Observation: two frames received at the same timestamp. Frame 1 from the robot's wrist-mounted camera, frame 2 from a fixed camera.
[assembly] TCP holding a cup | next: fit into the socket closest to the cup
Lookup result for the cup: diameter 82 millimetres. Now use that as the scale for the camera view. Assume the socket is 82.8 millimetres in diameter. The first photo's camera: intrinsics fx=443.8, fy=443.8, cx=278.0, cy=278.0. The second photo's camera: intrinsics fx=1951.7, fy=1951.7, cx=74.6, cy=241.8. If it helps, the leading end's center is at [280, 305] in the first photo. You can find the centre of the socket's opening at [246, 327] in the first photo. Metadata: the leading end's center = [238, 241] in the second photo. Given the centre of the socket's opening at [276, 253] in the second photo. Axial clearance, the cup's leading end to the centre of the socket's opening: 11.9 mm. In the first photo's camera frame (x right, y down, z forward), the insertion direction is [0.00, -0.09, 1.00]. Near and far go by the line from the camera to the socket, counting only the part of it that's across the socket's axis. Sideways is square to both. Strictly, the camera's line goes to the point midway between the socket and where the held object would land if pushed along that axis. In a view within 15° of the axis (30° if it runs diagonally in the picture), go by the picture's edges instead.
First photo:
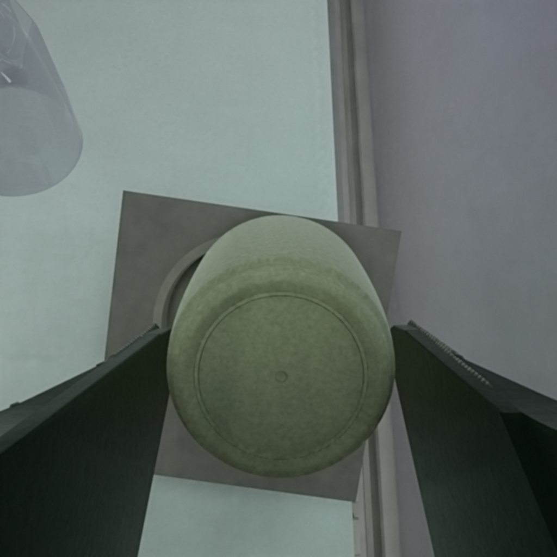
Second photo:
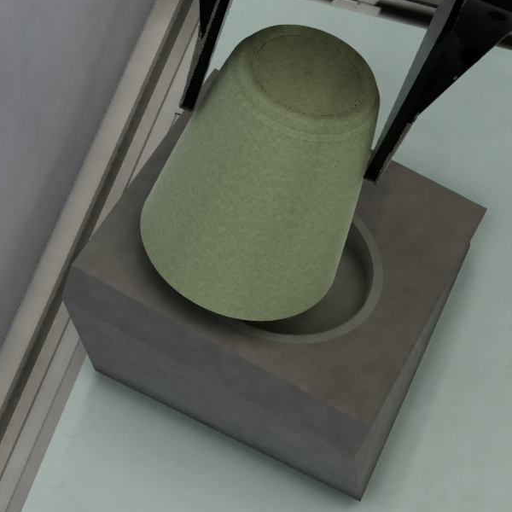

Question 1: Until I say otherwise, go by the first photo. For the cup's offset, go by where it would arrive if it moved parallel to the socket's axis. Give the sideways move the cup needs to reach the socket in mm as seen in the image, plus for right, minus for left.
-16 mm

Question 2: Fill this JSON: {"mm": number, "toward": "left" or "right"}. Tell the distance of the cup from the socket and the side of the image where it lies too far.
{"mm": 16, "toward": "right"}

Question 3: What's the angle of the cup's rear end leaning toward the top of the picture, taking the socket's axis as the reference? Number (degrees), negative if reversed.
-2

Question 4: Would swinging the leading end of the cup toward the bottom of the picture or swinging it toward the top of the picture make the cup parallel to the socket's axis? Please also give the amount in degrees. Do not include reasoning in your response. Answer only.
down, 2°

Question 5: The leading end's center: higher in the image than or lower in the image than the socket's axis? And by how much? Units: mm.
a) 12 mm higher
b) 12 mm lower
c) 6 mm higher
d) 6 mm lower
a

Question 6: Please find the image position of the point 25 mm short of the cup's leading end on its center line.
[280, 317]

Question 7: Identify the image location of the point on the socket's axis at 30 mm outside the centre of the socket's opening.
[241, 341]

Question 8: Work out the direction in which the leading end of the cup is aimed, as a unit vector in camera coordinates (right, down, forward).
[0.00, -0.12, 0.99]

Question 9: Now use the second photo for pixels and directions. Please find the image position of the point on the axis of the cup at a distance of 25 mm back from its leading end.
[255, 200]

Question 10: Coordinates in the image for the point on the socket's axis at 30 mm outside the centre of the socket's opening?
[296, 207]

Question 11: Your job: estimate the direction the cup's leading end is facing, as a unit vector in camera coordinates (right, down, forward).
[-0.20, 0.64, 0.74]

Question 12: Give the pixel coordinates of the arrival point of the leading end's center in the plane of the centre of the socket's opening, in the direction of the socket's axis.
[231, 259]

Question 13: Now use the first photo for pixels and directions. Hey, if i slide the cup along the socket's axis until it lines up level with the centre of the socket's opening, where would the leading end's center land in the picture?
[279, 301]
